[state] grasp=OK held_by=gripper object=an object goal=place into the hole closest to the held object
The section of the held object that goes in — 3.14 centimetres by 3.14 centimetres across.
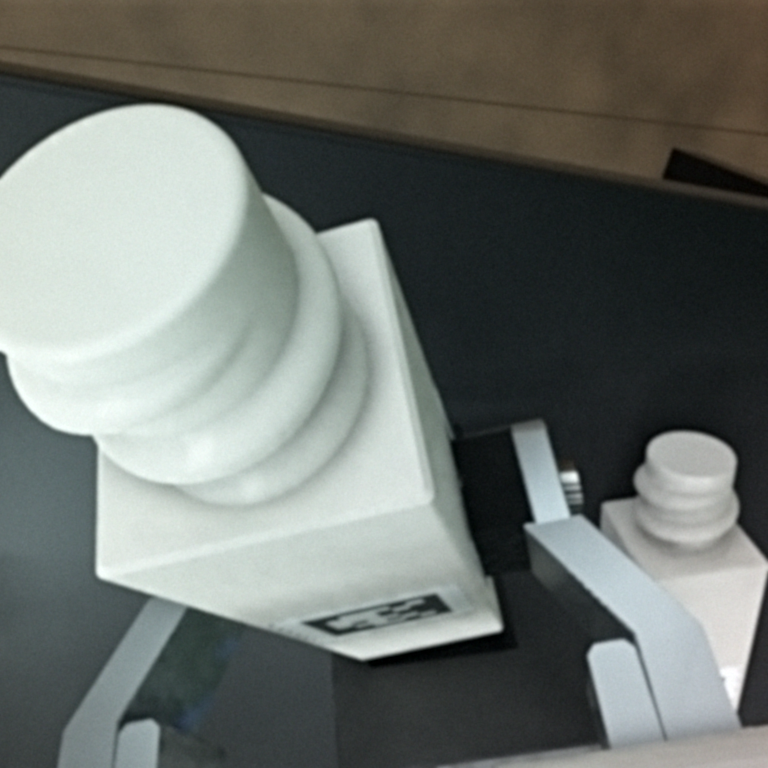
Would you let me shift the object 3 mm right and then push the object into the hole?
No. Swing the object's back end 9 degrees right and 13 degrees farther from the camera, pivoting on its leading end. Then make that move, and push it straight in.
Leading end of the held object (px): [417, 571]
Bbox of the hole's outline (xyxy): [354, 513, 518, 668]
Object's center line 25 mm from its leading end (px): [395, 547]
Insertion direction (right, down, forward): [0.05, 0.62, 0.79]
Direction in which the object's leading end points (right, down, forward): [0.21, 0.42, 0.88]
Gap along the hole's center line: 8 mm
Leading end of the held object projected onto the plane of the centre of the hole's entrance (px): [417, 585]
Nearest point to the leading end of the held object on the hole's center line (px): [431, 571]
